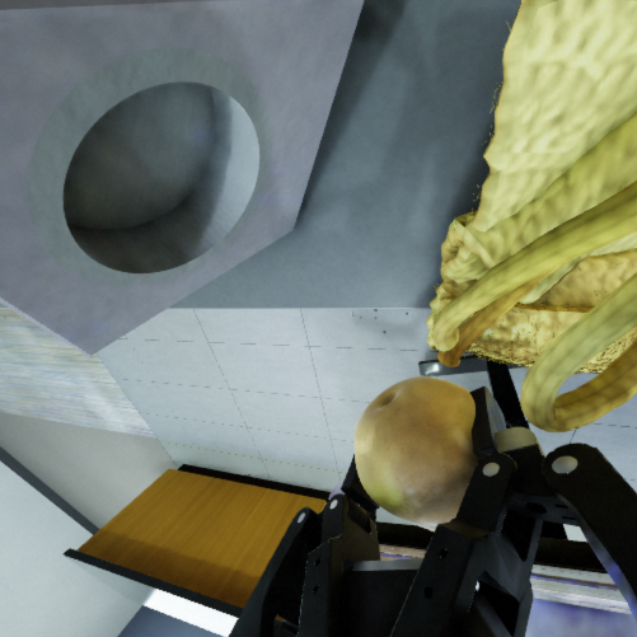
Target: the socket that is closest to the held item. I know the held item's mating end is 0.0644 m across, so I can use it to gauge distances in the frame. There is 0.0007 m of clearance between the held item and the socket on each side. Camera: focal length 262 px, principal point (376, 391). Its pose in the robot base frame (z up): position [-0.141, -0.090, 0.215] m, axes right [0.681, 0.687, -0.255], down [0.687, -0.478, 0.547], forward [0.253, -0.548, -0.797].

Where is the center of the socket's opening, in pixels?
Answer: (184, 199)
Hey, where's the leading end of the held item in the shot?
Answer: (384, 398)
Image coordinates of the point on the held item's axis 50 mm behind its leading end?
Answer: (443, 472)
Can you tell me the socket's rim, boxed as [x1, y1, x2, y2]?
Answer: [64, 82, 259, 273]
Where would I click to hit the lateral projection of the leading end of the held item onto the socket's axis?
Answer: (387, 403)
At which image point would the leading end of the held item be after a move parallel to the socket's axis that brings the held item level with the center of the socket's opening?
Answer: (198, 209)
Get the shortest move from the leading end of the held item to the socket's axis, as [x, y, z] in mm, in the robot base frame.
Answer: [0.0, 3.8, 7.4]
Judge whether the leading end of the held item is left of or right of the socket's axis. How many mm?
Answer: right, 1.0 mm
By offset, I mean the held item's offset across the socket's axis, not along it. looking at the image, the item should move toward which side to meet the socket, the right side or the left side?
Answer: the left side
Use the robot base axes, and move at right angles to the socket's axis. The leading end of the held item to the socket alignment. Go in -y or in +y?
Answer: +y
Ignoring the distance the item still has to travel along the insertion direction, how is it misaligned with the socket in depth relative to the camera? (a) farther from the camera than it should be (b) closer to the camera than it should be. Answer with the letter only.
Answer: a
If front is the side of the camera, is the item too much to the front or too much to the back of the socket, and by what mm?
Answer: Too much to the back, 8.2 mm.
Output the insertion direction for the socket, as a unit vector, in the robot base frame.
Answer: [-1.00, 0.00, 0.00]
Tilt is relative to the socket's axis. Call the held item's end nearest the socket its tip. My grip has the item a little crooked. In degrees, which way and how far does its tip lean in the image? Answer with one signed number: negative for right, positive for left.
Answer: -6.1°
